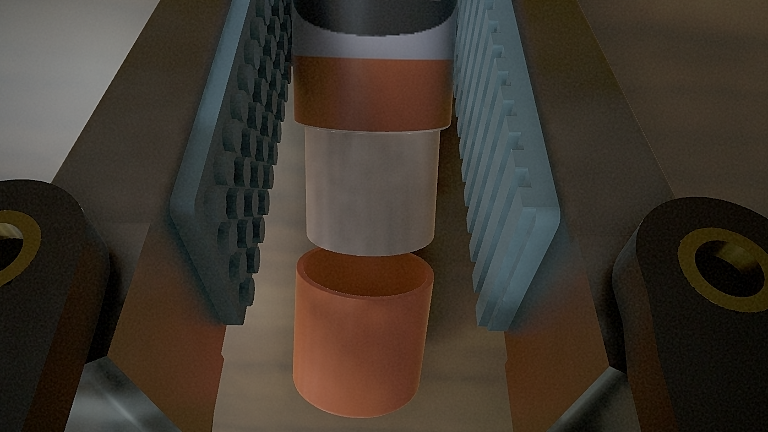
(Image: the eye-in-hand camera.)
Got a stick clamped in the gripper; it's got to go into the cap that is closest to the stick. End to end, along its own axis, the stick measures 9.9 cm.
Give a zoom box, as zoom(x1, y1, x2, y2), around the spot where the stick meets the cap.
zoom(170, 0, 600, 430)
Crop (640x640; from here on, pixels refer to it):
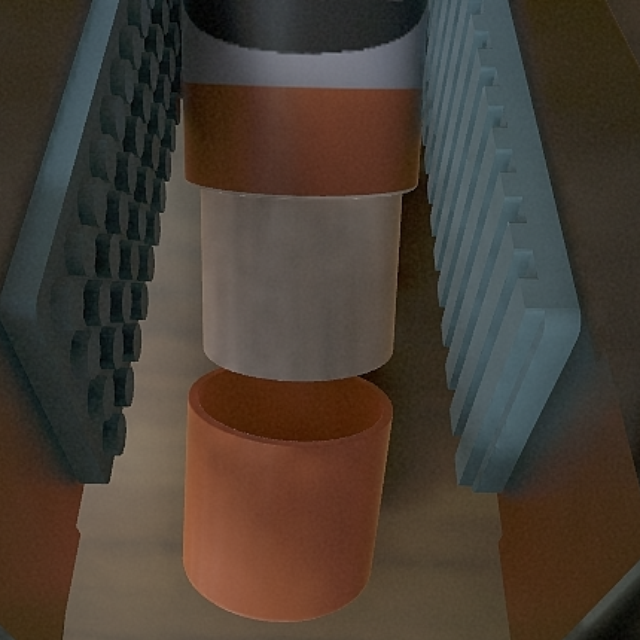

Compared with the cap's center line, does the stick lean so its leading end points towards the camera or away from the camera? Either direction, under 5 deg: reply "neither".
neither

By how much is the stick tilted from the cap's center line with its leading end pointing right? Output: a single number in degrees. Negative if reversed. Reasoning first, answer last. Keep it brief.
Leading end at [298, 346]
30 mm back along its center line: [303, 89]
If it were straight, that would be at [320, 90]
The difference has a component of 17.0 px left
At about 9.13 px/mm, that's 17.0 / 9.13 = 1.9 mm
Its rear end leans asin(1.9 / 30) = 4° that way, so its leading end points right
=> +4

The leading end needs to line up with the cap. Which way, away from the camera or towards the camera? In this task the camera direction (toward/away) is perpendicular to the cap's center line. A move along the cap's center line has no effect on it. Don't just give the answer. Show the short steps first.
Leading end at [298, 346], cap at [291, 398]
Gap along the axis ≈ 8.0 mm
Pushed straight in, it lands at [293, 406]
Its miss has a component of 8.3 px towards the camera
Scale that way ≈ 3.3 px/mm
Offset = 8.3 / 3.3 = 2.5 mm
=> away

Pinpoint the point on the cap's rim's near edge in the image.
[287, 440]

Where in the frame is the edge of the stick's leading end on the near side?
[295, 381]

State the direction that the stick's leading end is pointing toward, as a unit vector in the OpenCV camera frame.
[-0.03, 0.95, 0.30]

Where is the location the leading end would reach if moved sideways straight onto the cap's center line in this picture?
[296, 339]
